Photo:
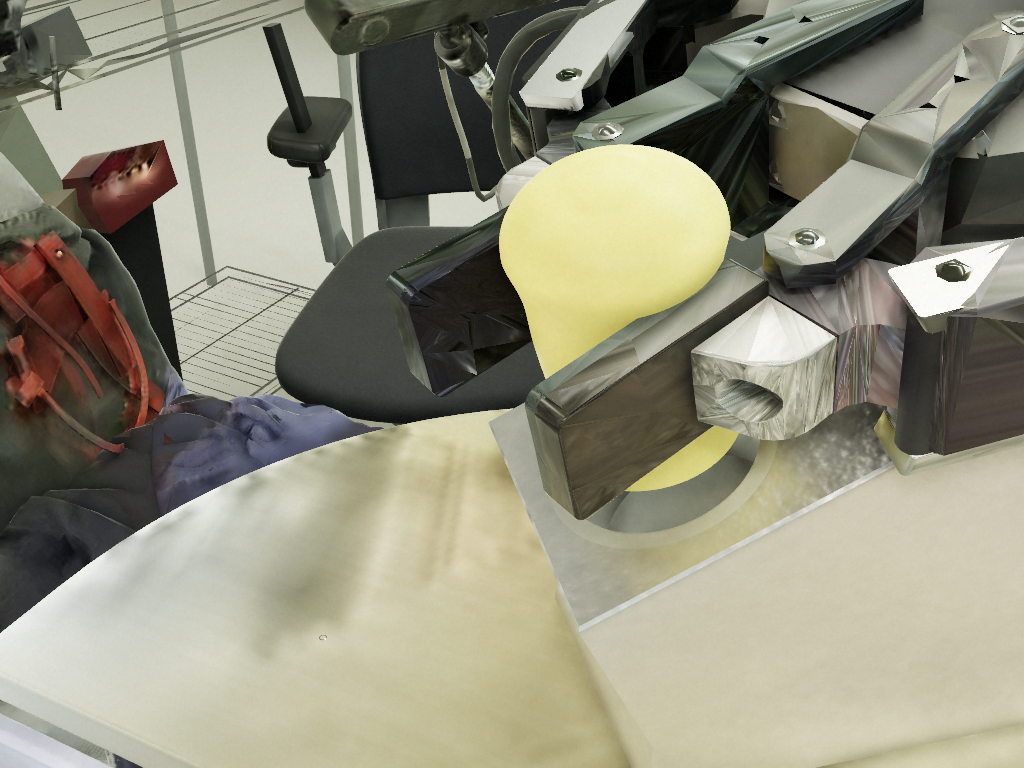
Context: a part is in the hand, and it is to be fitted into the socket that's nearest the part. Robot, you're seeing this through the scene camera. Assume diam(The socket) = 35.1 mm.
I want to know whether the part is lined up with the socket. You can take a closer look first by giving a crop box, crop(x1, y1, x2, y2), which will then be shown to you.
crop(290, 30, 880, 620)
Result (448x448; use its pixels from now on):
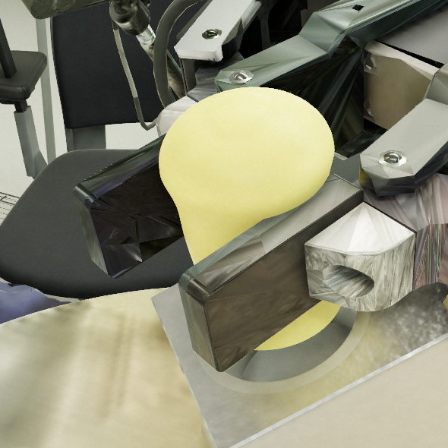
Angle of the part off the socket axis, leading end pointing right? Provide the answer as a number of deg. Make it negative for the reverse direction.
-11
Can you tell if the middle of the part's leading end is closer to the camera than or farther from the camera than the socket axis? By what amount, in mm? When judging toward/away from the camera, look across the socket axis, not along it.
0 mm
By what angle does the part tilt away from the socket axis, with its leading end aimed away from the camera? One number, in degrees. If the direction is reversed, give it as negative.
+7
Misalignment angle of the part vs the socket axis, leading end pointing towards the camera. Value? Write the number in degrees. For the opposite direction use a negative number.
-7
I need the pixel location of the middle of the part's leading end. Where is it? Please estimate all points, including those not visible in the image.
(266, 290)
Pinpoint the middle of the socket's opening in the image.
(280, 319)
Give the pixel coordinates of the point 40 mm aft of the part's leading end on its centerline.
(244, 148)
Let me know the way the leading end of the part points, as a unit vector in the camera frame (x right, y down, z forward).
[0.18, 0.68, 0.71]
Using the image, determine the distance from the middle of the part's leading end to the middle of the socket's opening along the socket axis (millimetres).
9 mm
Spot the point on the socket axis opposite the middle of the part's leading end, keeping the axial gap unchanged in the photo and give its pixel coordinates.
(266, 291)
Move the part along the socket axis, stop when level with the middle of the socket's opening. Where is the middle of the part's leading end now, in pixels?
(279, 318)
